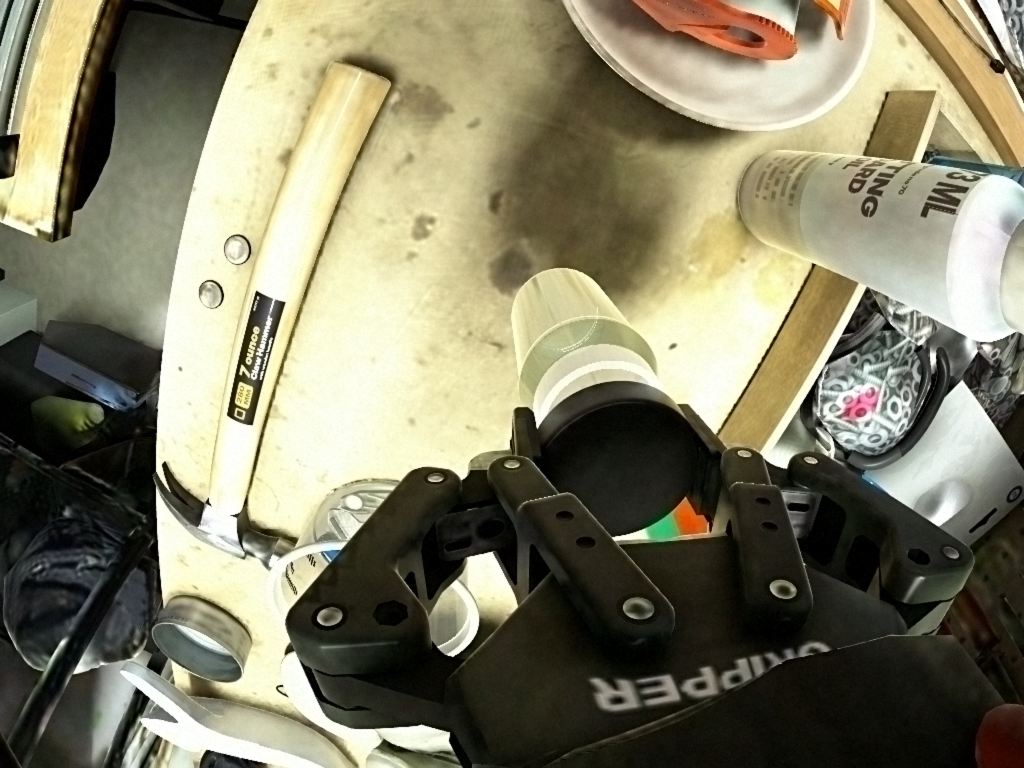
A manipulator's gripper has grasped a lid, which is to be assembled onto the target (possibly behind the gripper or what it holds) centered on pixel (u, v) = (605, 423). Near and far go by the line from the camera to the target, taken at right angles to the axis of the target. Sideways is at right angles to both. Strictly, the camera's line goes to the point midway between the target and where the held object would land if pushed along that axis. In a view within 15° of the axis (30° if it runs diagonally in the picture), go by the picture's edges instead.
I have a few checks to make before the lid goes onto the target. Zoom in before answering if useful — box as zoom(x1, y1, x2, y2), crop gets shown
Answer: zoom(400, 320, 680, 600)
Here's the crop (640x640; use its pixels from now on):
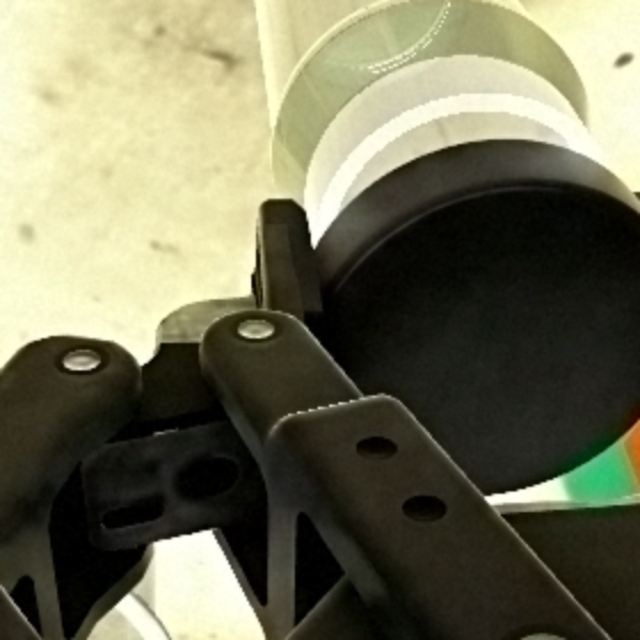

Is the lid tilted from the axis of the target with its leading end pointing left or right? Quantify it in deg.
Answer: 0.2° right

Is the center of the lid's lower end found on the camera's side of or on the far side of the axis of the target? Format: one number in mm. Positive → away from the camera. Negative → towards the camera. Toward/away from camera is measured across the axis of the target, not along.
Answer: +10.7

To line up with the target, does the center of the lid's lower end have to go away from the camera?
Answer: No
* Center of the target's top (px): [469, 237]
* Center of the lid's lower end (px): [482, 306]
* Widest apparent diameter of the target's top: 311 px
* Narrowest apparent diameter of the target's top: 259 px
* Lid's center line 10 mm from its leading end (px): [499, 351]
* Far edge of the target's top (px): [514, 351]
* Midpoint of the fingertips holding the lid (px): [454, 247]
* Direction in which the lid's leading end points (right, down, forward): [-0.05, -0.45, 0.89]

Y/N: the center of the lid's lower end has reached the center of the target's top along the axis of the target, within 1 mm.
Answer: Yes
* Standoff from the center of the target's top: 0.4 mm
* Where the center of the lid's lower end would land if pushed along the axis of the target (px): [481, 304]
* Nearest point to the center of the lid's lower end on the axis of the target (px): [470, 238]
